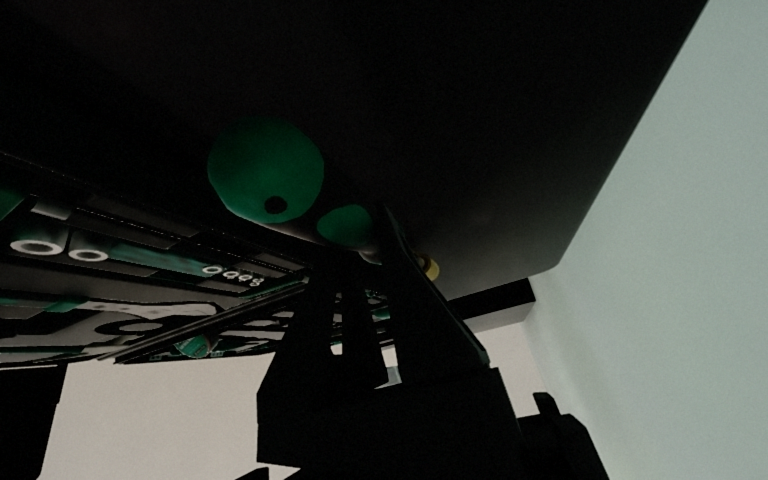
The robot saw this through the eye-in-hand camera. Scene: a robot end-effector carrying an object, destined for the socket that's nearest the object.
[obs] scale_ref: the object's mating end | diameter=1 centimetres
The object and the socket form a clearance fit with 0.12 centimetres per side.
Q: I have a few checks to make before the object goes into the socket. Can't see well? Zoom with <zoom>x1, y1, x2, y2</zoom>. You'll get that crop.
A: <zoom>380, 220, 480, 320</zoom>
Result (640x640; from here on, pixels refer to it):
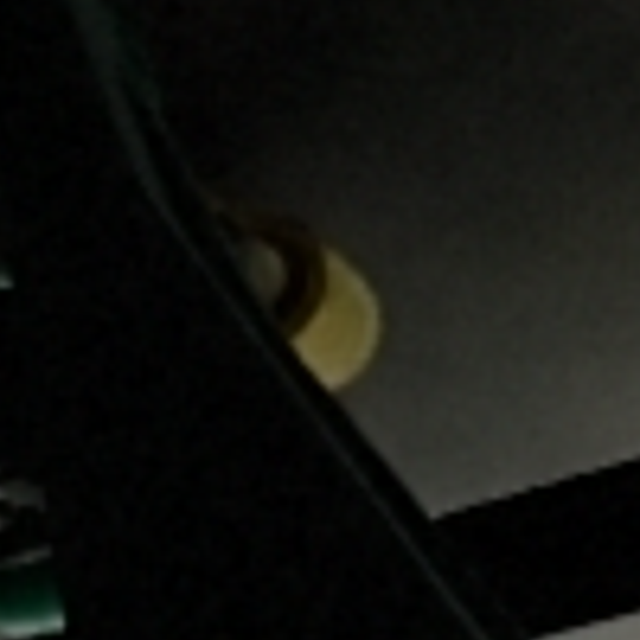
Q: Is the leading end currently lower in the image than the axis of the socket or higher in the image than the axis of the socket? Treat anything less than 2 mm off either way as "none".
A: none
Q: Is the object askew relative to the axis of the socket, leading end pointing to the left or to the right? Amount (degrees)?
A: Unclear from this view: somewhere between 31.0° left and 27.0° right. I'd look again from closer, or from another side.
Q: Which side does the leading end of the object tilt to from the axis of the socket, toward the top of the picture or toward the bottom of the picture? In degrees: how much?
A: Can't tell exactly from this view: probably between 33.0° up and 26.0° down. I'd look again from closer, or from another side.
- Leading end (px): (250, 277)
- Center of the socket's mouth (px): (256, 280)
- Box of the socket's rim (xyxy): [215, 239, 298, 322]
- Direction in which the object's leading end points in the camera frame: [0.32, 0.20, 0.93]
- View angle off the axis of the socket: 21.1°
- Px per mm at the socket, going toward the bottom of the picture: 6.7
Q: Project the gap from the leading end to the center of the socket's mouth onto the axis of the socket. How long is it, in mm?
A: Hard to tell from this far: probably 0 to 14 mm. A closer look would help.
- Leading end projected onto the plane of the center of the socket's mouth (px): (264, 287)
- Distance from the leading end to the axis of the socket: 2 mm
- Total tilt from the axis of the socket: 8.2°
